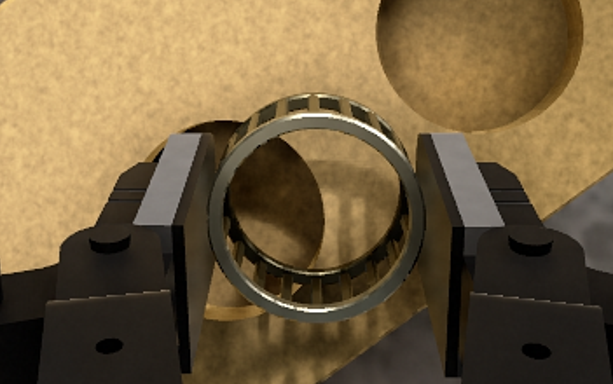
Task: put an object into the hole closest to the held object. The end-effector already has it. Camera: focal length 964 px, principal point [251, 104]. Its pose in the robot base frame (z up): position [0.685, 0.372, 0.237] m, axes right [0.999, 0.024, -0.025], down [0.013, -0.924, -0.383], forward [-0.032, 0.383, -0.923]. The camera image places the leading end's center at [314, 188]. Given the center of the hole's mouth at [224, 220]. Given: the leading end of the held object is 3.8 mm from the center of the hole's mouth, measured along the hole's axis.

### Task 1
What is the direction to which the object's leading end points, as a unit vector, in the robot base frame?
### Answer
[0.02, 0.55, -0.83]
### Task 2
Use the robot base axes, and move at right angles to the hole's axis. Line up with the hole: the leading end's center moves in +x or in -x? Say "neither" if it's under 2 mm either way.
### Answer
-x
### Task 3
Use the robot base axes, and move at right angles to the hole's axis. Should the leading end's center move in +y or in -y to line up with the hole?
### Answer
-y
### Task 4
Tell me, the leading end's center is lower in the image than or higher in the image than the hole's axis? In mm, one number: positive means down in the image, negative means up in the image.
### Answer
-6.0
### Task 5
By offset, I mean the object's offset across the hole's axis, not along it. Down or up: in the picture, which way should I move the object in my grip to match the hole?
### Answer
down
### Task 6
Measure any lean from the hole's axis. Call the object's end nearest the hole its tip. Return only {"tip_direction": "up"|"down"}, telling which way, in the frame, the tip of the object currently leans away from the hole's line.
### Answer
{"tip_direction": "up"}
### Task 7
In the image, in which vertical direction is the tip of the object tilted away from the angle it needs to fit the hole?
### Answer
Up
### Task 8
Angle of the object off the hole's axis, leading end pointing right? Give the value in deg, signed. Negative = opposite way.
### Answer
-1
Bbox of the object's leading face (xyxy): [217, 92, 412, 280]
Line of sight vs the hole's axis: 9°
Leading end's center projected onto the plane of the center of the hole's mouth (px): [314, 186]
